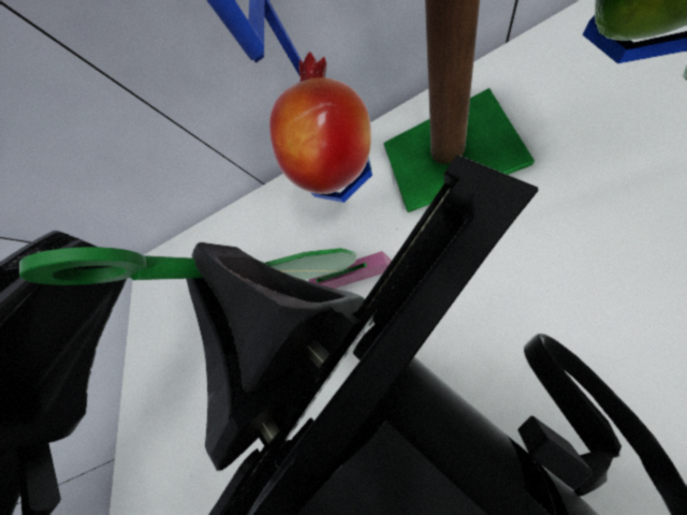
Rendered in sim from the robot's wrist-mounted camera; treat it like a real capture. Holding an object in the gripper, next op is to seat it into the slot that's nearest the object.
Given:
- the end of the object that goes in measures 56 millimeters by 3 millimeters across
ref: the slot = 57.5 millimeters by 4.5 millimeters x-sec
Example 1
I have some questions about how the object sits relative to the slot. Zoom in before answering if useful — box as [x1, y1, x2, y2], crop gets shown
[110, 30, 400, 320]
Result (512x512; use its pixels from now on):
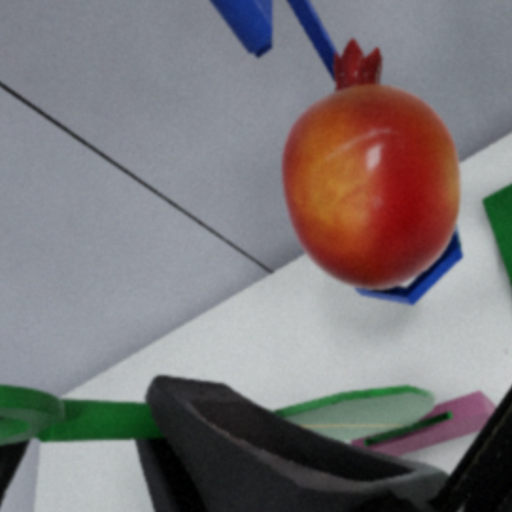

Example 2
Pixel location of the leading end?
(410, 423)

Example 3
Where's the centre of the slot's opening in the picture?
(406, 429)

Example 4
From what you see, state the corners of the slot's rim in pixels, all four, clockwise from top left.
(366, 439), (447, 411), (449, 419), (367, 445)

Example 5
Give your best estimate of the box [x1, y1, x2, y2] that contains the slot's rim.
[366, 411, 449, 445]

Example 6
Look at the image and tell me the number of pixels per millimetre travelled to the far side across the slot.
1.4

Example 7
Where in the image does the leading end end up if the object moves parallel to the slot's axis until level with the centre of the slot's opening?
(414, 424)

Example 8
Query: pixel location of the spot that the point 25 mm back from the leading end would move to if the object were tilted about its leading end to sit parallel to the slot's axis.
(391, 415)

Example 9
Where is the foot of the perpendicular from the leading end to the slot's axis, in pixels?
(402, 428)

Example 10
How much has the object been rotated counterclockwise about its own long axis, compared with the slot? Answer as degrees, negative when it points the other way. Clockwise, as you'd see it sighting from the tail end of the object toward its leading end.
+1

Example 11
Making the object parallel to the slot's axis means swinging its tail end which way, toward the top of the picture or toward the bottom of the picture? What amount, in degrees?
9° up

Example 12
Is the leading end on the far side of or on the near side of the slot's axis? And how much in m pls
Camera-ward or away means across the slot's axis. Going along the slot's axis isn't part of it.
0.0040 m to the near side

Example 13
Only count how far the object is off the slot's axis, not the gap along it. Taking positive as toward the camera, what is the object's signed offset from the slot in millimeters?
+4.0 mm
